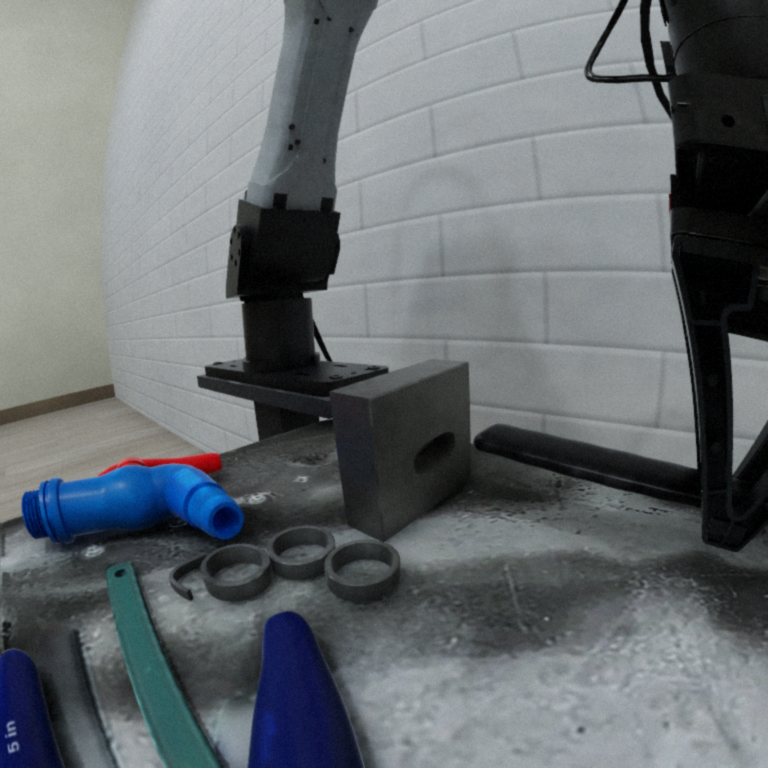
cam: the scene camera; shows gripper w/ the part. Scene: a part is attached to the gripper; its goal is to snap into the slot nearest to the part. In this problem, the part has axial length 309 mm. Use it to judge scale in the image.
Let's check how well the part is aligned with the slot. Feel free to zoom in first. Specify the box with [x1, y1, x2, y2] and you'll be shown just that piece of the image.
[310, 200, 680, 570]
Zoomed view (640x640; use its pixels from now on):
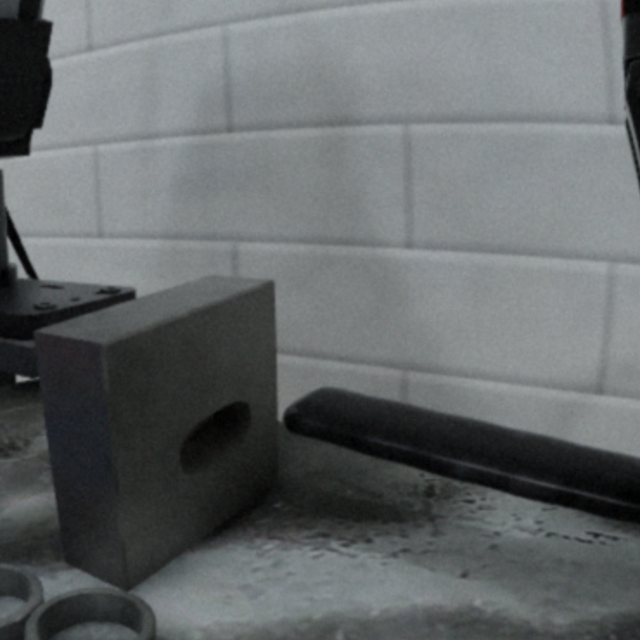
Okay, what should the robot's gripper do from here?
Swing the part's rear end 3 degrees up in the image and 3 degrees towards the camera, pivoting on its leading end. Shift the part 10.1 mm down in the image and 5.0 mm towards the camera. Then push it straight in.
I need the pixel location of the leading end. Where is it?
[299, 404]
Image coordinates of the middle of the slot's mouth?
[217, 436]
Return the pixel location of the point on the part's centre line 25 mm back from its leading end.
[411, 433]
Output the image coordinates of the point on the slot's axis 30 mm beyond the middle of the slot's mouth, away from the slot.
[345, 466]
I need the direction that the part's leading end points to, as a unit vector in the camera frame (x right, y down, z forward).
[-0.75, -0.17, 0.64]
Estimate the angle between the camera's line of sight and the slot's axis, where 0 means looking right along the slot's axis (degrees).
57
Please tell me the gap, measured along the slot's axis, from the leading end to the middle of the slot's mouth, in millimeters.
14.8
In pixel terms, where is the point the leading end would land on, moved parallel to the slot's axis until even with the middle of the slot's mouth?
[240, 393]
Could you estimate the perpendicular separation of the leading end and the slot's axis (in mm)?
11.3
